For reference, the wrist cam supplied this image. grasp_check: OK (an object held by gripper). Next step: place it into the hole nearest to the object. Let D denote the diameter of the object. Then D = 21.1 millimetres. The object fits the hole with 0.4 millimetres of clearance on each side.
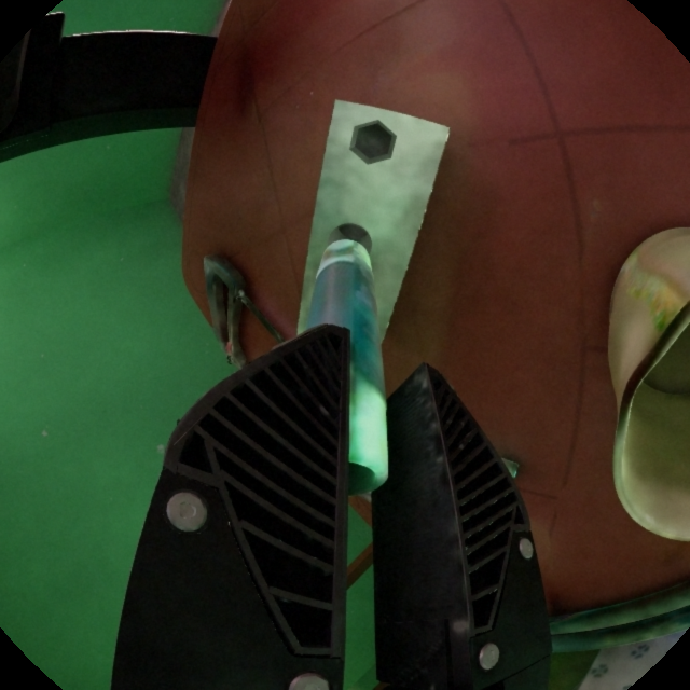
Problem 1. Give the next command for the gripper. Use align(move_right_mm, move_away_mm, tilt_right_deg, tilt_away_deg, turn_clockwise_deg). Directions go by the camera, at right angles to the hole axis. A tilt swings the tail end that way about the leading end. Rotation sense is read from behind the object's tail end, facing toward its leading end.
align(0.0, 2.4, -4, -1, 0)
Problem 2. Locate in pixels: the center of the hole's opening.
(349, 244)
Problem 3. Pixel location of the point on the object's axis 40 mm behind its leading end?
(343, 316)
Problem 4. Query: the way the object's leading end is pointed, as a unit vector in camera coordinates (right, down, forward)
[0.02, -0.65, 0.76]
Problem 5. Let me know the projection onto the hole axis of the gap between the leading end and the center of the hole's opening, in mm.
27 mm
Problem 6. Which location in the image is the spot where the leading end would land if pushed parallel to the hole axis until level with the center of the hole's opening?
(350, 239)
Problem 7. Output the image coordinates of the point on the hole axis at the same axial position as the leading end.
(344, 266)
